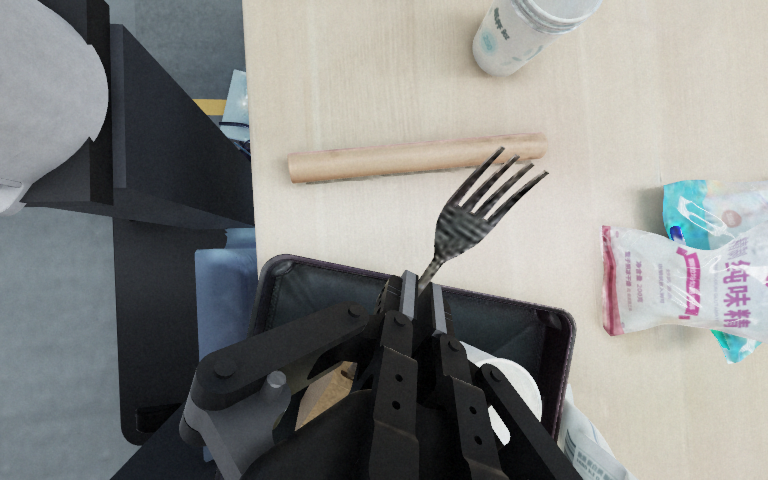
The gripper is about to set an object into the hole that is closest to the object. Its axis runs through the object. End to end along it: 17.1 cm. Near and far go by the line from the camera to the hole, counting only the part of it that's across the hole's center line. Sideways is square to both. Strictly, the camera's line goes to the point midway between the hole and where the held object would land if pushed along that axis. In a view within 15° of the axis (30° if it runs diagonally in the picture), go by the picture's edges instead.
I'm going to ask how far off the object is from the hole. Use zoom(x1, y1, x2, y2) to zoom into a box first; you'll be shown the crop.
zoom(290, 330, 390, 430)
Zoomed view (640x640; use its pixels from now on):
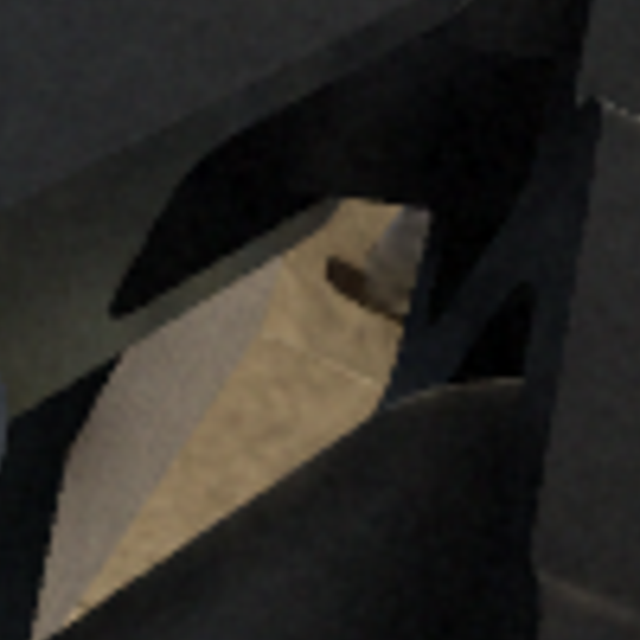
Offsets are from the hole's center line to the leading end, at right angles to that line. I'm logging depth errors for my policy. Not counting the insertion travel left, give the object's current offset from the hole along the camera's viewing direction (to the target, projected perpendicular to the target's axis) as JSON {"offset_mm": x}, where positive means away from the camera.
{"offset_mm": -2}
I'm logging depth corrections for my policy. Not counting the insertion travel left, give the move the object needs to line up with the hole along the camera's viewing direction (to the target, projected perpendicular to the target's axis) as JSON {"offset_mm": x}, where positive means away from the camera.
{"offset_mm": 2}
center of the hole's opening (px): [375, 295]
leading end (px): [389, 304]
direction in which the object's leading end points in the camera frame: [-0.43, 0.72, 0.55]
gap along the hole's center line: 2 mm
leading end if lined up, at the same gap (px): [384, 283]
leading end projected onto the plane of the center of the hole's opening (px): [380, 317]
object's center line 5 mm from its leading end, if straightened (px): [411, 272]
